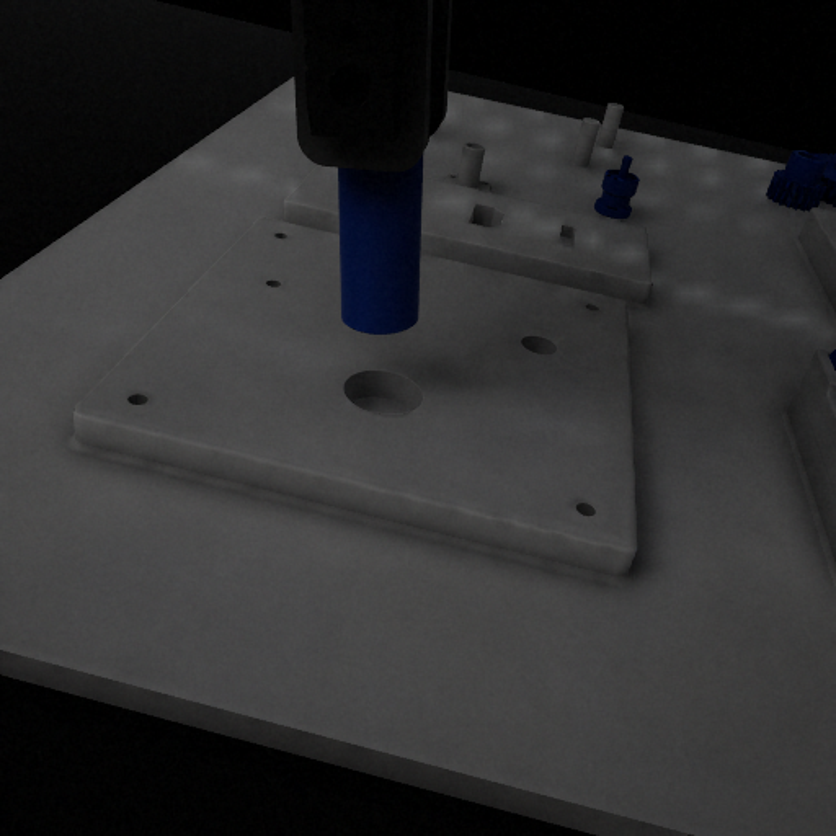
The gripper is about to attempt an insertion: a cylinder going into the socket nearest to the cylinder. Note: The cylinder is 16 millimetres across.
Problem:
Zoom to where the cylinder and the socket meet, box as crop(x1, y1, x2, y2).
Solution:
crop(160, 110, 500, 450)
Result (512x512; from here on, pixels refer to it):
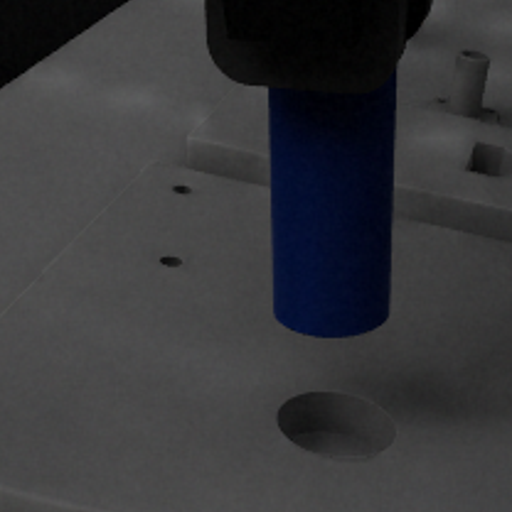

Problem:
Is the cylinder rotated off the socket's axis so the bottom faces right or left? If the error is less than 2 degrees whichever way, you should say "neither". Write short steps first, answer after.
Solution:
Bottom at [331, 313]
30 mm back along its center line: [332, 97]
If it were straight, that would be at [364, 104]
The difference has a component of 32.6 px left
At about 8.01 px/mm, that's 32.6 / 8.01 = 4.1 mm
Its tail end leans asin(4.1 / 30) = 8° that way, so its bottom points right
=> right

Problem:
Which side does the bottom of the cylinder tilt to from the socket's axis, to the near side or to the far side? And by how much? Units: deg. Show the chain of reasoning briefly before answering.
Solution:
If it were straight, the cylinder would be seen about 62° from end-on
It's seen about 65° from end-on
Its tail end leans 65 - 62 = 3° to the far side, so its bottom points to the near side
=> near side, 3 degrees
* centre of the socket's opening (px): [337, 422]
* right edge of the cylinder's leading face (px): [389, 316]
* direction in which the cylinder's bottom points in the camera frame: [-0.03, 0.85, 0.53]

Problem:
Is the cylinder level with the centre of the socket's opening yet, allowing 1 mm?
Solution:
no
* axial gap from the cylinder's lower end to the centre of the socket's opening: 17.1 mm
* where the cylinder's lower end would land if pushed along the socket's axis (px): [315, 416]
